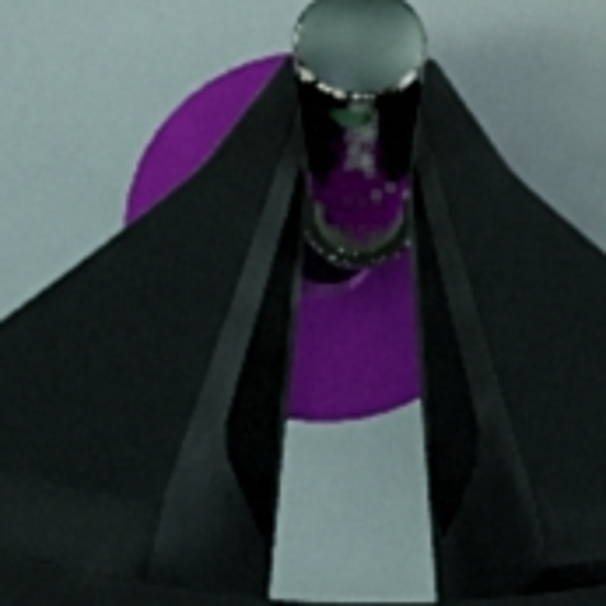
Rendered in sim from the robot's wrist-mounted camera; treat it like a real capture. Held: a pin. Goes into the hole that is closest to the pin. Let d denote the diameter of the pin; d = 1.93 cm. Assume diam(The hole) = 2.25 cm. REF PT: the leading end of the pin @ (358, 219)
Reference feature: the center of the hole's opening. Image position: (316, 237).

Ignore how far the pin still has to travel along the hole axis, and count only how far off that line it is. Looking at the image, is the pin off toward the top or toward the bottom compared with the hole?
It's off toward the top of the image.
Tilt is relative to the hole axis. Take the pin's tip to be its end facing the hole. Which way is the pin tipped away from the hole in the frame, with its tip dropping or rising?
dropping
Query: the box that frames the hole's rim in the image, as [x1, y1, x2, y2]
[253, 177, 379, 297]
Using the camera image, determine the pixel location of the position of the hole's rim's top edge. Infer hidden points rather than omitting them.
(317, 177)
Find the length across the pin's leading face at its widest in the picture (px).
112
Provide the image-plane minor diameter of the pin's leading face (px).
101
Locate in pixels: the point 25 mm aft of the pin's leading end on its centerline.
(358, 170)
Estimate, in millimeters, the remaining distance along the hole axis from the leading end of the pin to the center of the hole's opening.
Hard to tell from nearly end-on: roughly 0 to 12 mm. A side view would help.
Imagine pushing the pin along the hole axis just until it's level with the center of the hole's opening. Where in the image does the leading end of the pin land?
(359, 219)
